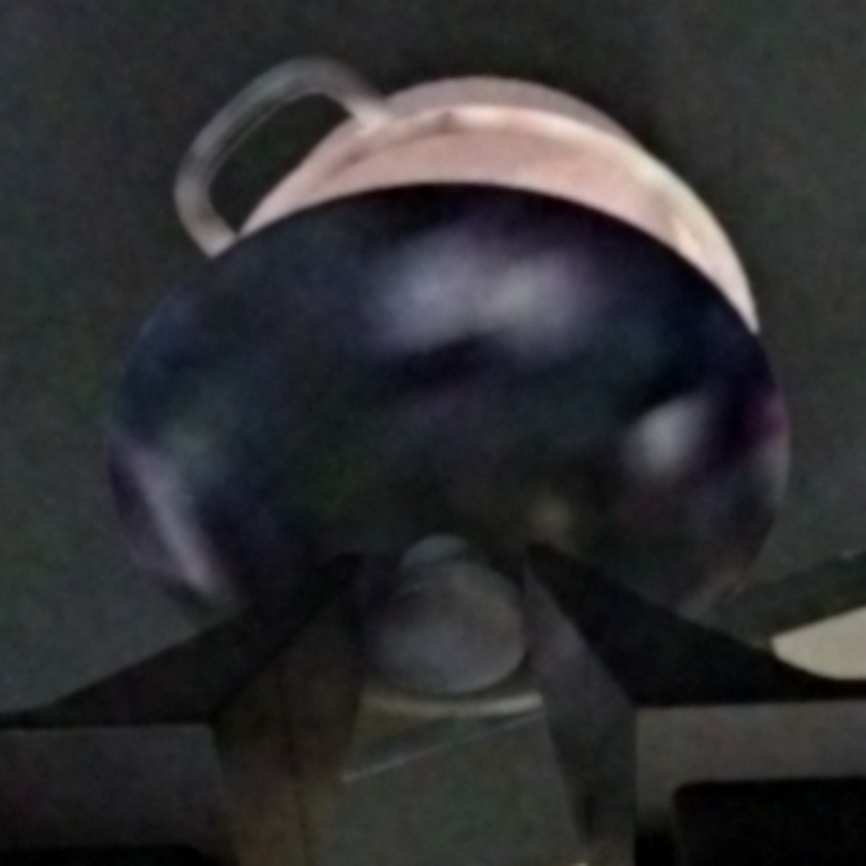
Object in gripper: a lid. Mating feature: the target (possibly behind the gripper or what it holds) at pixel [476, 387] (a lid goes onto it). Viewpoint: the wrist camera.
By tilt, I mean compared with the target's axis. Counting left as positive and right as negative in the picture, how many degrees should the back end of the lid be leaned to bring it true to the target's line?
2°
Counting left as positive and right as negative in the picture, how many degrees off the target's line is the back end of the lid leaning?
-2°
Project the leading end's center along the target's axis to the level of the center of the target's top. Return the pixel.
(447, 390)
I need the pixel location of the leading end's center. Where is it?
(444, 488)
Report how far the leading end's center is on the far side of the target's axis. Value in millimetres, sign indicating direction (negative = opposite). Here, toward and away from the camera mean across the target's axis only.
0.8
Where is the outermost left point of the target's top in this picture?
(202, 385)
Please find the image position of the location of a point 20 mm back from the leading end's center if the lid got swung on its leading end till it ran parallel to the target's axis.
(441, 552)
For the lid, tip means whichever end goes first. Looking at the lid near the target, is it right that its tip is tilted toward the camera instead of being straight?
Yes
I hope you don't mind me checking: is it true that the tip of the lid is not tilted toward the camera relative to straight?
No
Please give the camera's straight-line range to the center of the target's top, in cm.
23.3 cm
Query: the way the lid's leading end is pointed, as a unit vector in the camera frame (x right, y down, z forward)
[0.02, -0.61, 0.80]
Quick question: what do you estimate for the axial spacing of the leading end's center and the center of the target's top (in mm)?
39.6 mm
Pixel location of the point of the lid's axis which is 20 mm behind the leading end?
(445, 570)
